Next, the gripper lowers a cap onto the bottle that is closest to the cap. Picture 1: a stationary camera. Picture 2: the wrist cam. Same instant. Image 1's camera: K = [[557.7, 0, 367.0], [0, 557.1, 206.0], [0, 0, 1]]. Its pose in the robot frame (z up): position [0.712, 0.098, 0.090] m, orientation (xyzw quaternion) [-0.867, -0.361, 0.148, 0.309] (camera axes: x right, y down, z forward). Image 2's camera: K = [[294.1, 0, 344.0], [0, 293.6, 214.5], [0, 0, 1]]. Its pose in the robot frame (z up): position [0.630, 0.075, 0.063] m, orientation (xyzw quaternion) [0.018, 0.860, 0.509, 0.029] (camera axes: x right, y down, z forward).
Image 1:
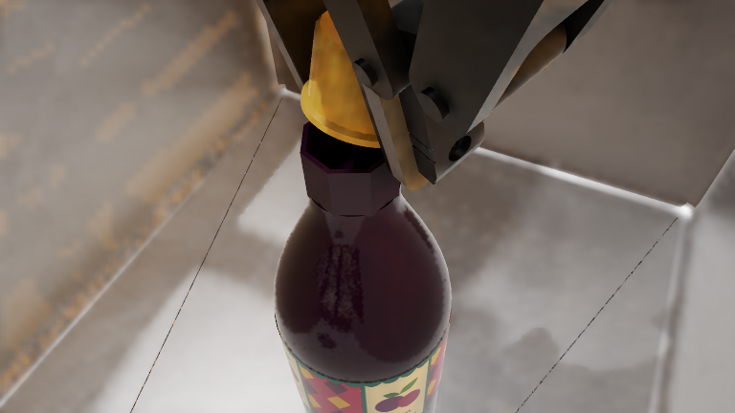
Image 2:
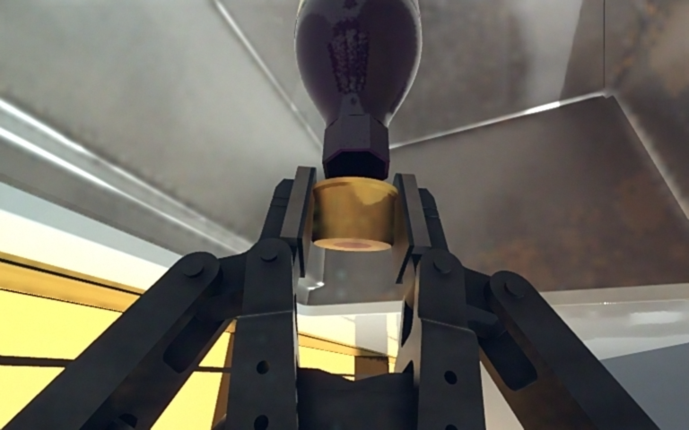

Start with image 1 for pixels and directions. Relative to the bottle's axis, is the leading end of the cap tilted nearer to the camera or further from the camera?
Nearer
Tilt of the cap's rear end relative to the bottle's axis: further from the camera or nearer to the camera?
Further
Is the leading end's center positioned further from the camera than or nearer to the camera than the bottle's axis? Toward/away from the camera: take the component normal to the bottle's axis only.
Further
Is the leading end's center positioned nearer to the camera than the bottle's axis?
No
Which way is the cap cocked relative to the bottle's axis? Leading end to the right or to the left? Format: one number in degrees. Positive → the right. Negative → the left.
-12
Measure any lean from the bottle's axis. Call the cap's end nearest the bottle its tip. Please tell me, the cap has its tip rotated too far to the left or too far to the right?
Too far to the left.
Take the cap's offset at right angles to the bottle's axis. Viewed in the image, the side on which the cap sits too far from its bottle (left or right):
Right
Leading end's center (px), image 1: [368, 107]
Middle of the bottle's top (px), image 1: [350, 137]
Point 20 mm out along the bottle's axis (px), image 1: [345, 71]
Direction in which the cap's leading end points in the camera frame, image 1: [-0.16, 0.74, 0.66]
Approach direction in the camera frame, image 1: [0.03, 0.64, 0.77]
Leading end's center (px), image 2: [354, 193]
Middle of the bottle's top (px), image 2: [356, 170]
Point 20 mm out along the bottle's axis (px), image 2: [355, 217]
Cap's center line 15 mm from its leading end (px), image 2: [352, 232]
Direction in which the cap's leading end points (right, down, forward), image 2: [0.05, -0.97, 0.25]
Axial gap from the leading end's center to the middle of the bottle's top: 6.4 mm
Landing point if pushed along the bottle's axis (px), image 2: [354, 179]
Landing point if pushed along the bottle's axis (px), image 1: [369, 127]
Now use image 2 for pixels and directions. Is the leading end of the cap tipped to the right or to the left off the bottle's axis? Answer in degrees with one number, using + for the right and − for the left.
1
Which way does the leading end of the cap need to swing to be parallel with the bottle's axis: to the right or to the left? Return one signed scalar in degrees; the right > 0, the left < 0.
-1
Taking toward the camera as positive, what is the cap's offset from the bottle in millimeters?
-5.9 mm
